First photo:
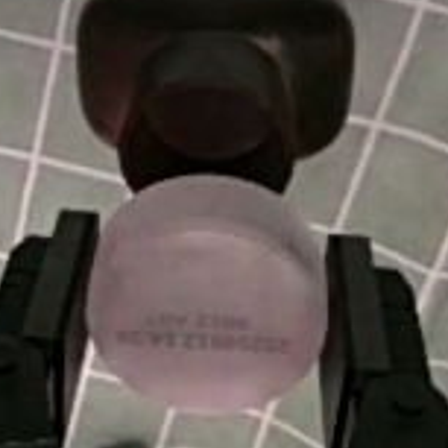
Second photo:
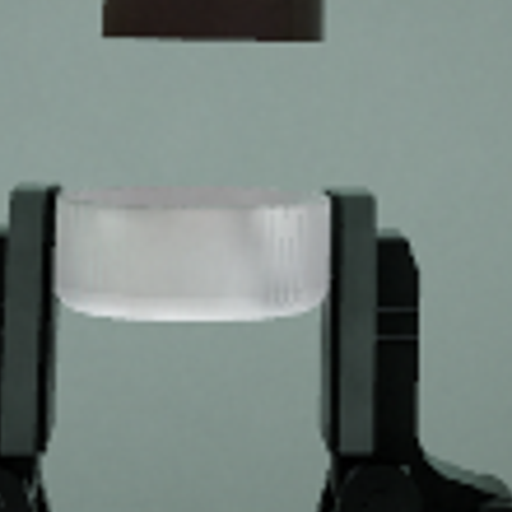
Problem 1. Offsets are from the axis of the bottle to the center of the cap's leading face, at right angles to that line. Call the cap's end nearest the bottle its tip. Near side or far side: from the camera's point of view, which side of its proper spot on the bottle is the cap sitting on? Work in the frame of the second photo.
Near side
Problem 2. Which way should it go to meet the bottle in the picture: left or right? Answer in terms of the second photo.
Right
